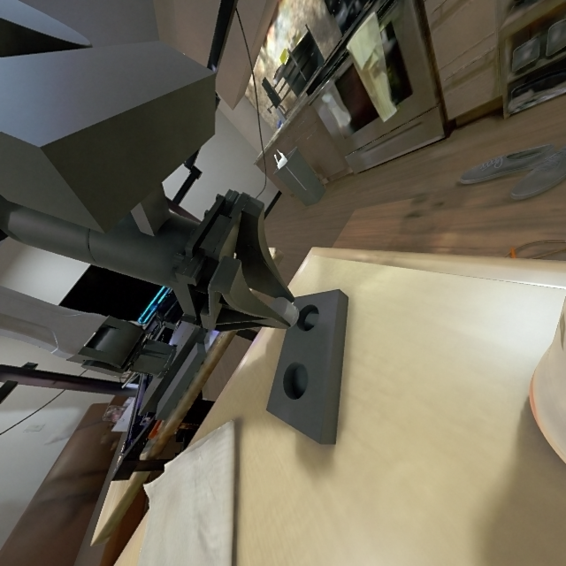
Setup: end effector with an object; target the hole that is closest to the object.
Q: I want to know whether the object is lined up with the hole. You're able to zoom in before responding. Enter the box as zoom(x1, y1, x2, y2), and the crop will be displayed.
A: zoom(260, 260, 360, 360)
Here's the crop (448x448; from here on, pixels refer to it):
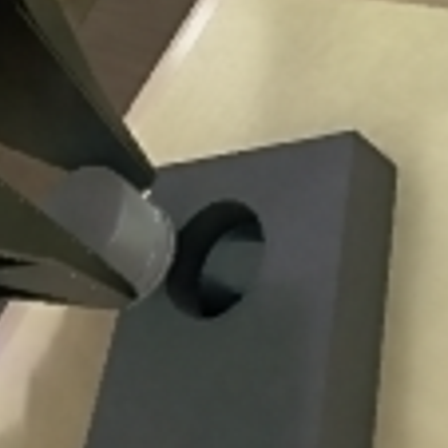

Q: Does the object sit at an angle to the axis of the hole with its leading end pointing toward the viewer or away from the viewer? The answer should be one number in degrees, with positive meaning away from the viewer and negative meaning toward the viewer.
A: +9

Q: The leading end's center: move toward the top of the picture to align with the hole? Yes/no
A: Yes

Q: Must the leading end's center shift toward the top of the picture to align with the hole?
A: Yes

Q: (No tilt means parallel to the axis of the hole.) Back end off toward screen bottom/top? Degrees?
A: Toward screen top, 5°

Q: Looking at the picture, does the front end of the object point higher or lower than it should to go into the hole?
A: lower

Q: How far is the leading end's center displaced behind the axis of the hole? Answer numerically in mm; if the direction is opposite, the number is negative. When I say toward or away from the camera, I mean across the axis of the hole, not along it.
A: +19.3

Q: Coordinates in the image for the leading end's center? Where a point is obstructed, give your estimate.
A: (124, 253)

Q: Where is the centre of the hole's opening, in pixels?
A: (212, 257)

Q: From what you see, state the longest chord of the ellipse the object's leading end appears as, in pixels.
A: 118 px

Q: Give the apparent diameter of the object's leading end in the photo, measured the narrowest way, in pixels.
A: 86 px

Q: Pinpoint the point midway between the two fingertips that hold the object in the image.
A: (141, 236)

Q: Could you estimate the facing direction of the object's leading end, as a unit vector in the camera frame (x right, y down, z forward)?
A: [0.57, 0.53, 0.62]

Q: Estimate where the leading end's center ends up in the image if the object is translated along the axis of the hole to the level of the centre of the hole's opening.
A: (151, 268)

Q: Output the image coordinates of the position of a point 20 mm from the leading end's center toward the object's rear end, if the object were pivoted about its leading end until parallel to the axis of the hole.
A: (71, 223)
